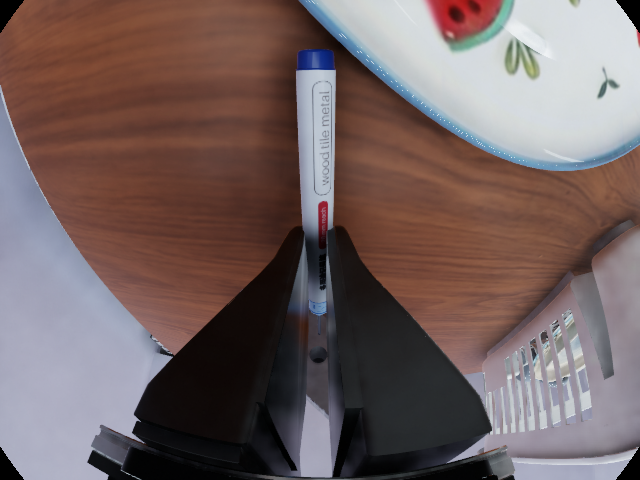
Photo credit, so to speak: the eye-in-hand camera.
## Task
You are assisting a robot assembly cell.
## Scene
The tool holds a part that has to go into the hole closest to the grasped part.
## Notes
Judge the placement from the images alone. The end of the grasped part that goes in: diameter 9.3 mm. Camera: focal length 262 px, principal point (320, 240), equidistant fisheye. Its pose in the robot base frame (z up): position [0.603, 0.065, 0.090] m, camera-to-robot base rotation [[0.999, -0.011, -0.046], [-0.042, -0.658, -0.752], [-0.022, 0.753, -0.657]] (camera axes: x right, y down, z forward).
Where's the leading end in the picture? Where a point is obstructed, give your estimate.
(319, 334)
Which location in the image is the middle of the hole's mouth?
(318, 354)
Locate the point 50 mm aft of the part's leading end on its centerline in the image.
(318, 265)
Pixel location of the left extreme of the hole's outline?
(309, 354)
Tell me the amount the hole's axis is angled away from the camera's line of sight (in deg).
16°
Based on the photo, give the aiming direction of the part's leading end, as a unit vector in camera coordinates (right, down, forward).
[0.01, 0.80, 0.59]
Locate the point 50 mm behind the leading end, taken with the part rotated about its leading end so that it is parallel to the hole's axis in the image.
(319, 287)
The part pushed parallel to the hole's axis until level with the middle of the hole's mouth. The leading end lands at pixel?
(319, 348)
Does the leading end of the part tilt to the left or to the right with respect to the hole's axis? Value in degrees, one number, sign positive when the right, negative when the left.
0
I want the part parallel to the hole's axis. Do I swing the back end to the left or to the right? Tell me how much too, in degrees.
0°
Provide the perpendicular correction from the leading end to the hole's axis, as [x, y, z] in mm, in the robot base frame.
[-0.7, 0.0, 3.9]
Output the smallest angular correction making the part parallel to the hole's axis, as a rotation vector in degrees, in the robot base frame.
[12, -1, -1]
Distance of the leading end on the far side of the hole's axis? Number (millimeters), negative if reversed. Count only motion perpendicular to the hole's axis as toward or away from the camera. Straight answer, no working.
3.8
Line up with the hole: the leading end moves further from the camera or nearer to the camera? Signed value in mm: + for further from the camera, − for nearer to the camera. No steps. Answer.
-3.8
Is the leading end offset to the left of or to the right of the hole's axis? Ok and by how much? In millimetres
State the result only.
Right, 0.9 mm
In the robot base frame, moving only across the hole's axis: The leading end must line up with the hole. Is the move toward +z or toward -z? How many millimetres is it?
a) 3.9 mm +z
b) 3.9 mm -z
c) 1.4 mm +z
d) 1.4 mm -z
a
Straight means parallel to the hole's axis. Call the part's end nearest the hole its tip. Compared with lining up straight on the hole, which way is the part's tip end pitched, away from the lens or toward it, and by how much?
Toward the lens, 12°
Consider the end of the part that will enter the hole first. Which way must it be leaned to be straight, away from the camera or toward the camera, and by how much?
Away from the camera, 12°
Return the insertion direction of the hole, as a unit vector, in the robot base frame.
[-0.04, -1.00, 0.00]
